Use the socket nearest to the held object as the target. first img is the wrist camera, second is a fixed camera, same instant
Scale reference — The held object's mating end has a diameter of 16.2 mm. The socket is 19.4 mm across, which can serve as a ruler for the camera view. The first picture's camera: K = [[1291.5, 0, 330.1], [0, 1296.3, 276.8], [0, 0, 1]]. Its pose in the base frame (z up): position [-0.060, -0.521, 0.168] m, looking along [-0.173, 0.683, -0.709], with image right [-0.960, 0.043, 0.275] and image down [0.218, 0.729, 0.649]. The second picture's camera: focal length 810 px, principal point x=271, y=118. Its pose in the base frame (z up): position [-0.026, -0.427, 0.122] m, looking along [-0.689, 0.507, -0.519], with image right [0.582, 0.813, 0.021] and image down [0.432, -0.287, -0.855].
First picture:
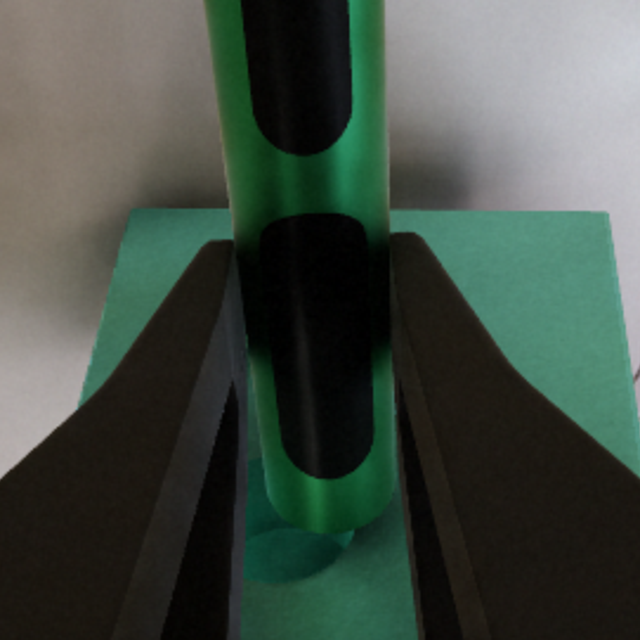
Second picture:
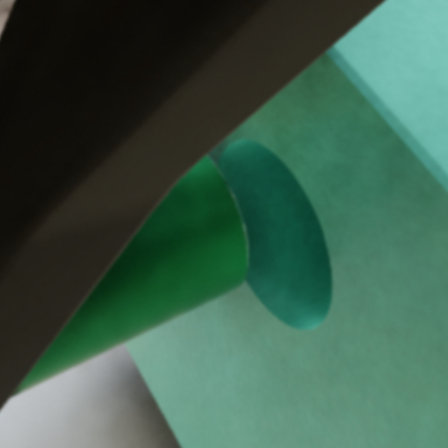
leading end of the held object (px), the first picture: x=331, y=484
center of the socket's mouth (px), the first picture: x=279, y=515
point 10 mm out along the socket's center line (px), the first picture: x=273, y=464
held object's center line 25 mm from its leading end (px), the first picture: x=320, y=343
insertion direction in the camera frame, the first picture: [0.04, 0.73, 0.68]
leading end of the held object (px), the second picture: x=209, y=213
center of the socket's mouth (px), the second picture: x=269, y=235
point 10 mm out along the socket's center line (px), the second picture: x=179, y=275
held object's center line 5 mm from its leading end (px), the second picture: x=167, y=231
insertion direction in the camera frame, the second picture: [0.81, -0.29, 0.51]
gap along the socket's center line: 2.4 mm
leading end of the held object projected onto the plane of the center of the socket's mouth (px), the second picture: x=229, y=205
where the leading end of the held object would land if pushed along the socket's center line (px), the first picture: x=332, y=496

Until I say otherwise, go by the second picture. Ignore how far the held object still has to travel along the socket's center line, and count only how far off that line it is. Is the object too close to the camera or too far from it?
Too far

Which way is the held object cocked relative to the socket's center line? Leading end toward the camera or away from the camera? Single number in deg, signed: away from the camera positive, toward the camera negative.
0

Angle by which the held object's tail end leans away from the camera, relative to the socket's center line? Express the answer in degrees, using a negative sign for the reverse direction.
0

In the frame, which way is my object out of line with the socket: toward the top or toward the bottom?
top

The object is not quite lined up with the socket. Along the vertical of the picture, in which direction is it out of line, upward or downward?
Upward
